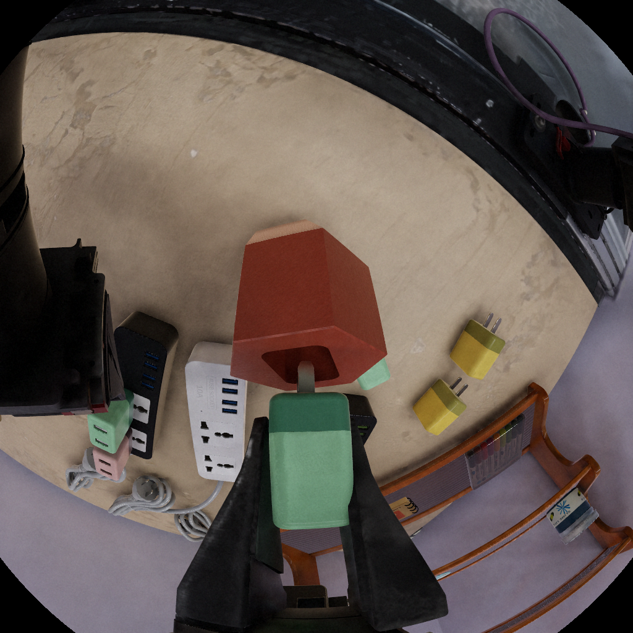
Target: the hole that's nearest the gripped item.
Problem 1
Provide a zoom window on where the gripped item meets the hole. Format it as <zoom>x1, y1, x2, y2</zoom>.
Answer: <zoom>130, 290, 410, 570</zoom>
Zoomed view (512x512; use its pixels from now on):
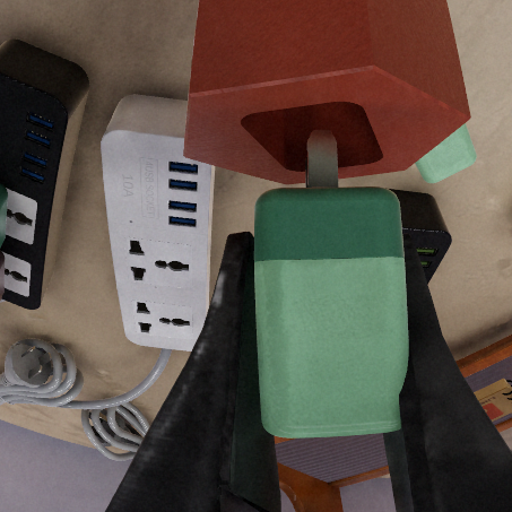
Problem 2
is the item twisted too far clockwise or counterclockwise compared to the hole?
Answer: clockwise
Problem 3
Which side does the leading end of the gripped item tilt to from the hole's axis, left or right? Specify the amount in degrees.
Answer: 1° right
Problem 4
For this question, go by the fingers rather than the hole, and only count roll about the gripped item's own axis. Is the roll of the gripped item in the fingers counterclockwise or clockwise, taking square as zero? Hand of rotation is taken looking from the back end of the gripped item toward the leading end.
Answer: Clockwise
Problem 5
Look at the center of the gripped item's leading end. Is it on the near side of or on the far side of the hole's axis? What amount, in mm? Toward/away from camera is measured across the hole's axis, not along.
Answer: 8.4 mm to the near side
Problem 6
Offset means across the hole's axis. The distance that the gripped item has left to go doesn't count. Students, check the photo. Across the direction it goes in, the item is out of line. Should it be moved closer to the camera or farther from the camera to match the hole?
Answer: Farther
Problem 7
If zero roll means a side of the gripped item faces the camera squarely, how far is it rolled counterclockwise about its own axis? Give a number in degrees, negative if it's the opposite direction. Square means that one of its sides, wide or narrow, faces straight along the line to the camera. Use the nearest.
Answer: -4
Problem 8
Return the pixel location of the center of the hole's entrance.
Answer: (318, 142)
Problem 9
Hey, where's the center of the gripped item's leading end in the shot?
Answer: (319, 140)
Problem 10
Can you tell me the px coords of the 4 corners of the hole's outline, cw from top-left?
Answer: (232, 115), (359, 97), (386, 161), (290, 173)
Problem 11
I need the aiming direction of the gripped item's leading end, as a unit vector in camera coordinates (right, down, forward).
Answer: [-0.05, -0.86, 0.52]
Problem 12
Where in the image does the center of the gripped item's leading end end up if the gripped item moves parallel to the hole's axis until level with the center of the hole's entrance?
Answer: (319, 129)
